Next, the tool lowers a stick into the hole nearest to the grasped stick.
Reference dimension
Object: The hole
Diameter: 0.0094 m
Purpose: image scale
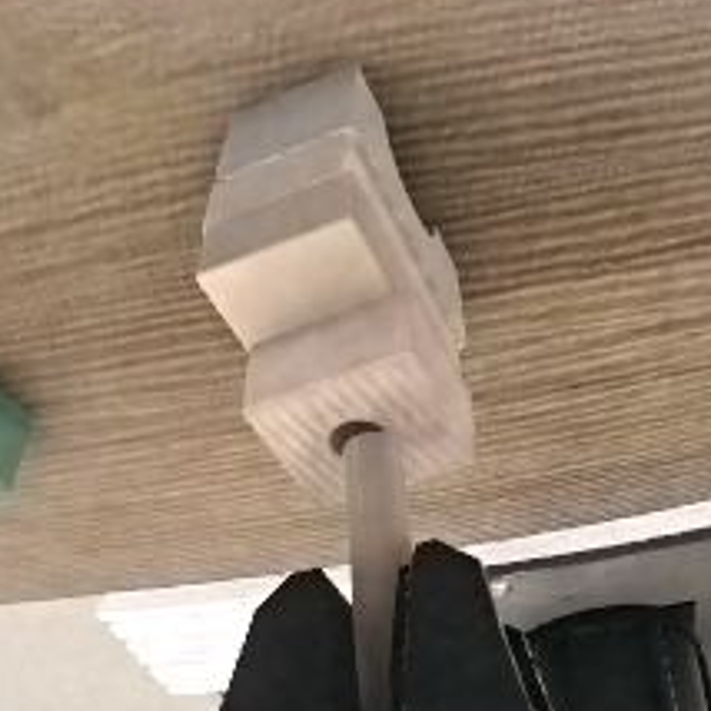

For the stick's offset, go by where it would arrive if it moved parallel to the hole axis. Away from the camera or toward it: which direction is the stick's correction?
Away from the camera.
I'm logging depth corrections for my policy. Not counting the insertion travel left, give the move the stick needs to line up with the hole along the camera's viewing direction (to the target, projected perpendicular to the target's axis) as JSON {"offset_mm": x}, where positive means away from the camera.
{"offset_mm": 5.6}
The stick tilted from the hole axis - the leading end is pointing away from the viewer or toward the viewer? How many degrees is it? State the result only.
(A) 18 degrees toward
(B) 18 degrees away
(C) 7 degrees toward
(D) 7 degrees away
C
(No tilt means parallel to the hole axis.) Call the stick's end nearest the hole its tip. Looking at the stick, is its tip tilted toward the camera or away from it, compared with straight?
toward
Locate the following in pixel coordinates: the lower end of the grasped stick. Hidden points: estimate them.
[372, 447]
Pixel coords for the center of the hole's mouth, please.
[358, 441]
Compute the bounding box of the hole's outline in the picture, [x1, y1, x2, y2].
[329, 422, 387, 460]
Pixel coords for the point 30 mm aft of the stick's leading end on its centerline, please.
[387, 623]
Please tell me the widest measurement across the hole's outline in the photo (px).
58 px
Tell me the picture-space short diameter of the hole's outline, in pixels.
38 px
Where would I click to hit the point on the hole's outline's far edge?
[359, 460]
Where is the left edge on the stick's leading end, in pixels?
[343, 448]
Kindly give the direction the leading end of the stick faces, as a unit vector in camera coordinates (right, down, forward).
[-0.08, -0.74, 0.67]
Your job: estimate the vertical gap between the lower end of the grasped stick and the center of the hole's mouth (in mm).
6.2 mm
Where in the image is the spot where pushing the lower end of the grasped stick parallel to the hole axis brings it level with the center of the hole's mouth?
[372, 418]
